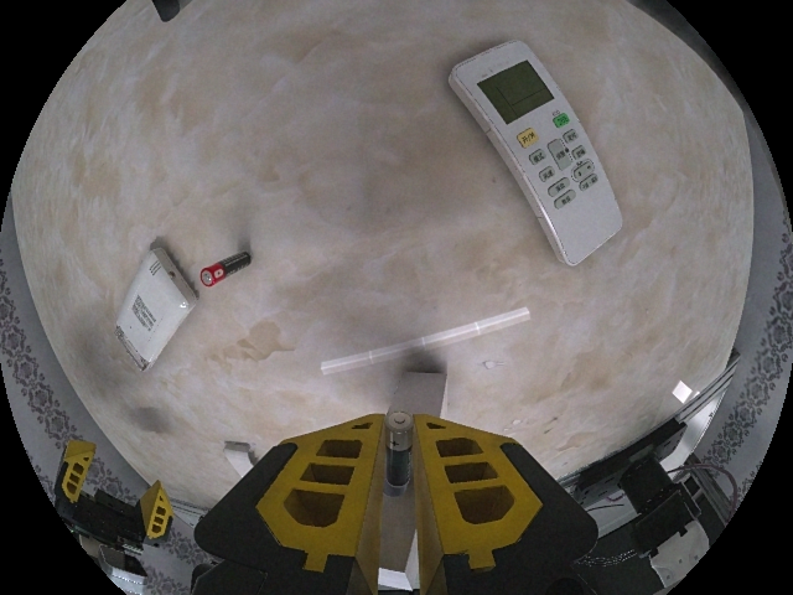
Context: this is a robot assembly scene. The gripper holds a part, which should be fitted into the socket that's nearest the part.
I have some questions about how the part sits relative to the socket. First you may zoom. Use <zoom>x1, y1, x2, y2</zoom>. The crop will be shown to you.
<zoom>310, 410, 440, 540</zoom>
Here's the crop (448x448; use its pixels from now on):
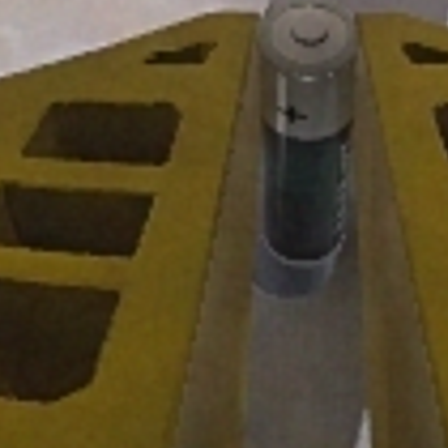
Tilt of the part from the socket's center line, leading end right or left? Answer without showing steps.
Left
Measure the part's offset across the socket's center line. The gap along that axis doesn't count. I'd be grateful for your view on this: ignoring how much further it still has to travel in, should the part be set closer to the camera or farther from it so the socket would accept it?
closer
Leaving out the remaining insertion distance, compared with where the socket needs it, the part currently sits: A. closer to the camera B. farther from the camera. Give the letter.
B
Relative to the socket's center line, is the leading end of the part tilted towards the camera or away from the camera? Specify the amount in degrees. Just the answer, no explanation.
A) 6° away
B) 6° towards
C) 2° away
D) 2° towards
A
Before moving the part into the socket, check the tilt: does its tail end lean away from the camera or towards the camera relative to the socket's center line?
Towards
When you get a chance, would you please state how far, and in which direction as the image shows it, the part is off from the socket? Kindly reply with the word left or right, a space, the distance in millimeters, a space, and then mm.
right 2.4 mm
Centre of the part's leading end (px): (303, 236)
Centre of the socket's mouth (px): (289, 262)
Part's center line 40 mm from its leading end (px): (308, 51)
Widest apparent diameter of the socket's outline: 85 px
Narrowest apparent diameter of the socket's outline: 68 px
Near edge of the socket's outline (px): (296, 297)
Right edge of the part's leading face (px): (343, 230)
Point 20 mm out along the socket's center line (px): (271, 177)
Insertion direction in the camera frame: [0.10, 0.93, 0.35]
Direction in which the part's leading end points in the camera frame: [-0.01, 0.90, 0.43]
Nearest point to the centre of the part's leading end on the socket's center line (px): (287, 251)
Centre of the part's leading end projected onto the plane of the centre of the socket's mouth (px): (305, 247)
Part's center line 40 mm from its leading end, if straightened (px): (265, 26)
